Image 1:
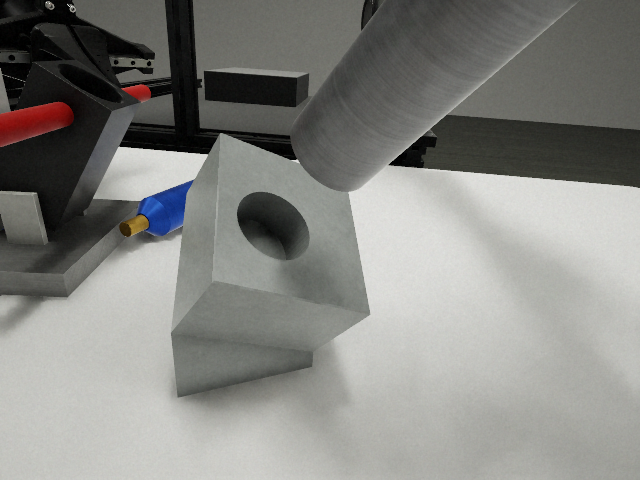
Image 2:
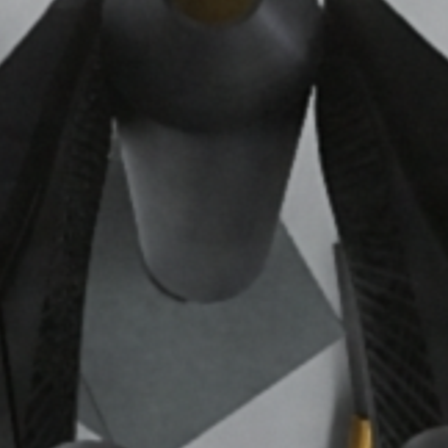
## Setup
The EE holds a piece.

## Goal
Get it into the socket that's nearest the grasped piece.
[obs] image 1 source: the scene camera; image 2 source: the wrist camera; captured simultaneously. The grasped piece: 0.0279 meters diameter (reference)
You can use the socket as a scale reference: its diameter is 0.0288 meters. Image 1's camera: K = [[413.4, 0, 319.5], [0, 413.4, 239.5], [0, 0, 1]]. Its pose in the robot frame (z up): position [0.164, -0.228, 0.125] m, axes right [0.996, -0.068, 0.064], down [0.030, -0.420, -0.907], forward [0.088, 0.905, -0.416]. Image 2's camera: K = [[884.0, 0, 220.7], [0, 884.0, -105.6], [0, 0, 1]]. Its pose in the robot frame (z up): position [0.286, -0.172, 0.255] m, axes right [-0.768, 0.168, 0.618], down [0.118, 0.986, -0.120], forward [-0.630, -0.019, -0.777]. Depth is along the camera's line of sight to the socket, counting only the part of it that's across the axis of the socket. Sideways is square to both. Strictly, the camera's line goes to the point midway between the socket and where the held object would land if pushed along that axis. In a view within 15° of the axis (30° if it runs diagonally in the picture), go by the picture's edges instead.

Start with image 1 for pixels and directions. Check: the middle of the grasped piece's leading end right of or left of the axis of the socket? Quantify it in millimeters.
1.6 mm left
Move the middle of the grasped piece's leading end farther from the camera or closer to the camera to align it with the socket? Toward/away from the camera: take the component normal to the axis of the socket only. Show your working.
Leading end at (329, 153), socket at (275, 224)
Gap along the axis ≈ 35.3 mm
Pushed straight in, it lands at (274, 218)
Its miss has a component of 4.0 px farther from the camera
Scale that way ≈ 1.94 px/mm
Offset = 4.0 / 1.94 = 2.1 mm
Answer: closer
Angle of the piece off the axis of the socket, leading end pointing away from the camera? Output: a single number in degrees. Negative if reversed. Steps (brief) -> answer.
If it were straight, the piece would be seen about 58° from end-on
It's seen about 50° from end-on
Its rear end leans 58 - 50 = 8° closer to the camera, so its leading end points farther from the camera
Answer: 8
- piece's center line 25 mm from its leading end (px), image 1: (381, 98)
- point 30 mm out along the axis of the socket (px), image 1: (321, 171)
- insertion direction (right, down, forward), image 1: [-0.54, 0.52, 0.66]
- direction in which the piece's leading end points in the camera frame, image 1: [-0.51, 0.41, 0.76]
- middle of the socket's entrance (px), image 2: (194, 239)
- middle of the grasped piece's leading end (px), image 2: (206, 234)
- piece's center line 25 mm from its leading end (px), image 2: (207, 200)
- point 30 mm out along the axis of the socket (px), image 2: (198, 226)
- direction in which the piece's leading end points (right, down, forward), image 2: [-0.02, 0.58, 0.82]
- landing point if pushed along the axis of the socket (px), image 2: (200, 248)
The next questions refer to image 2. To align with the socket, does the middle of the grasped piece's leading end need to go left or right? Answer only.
left
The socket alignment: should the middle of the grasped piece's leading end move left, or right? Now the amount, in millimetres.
1.5 mm left
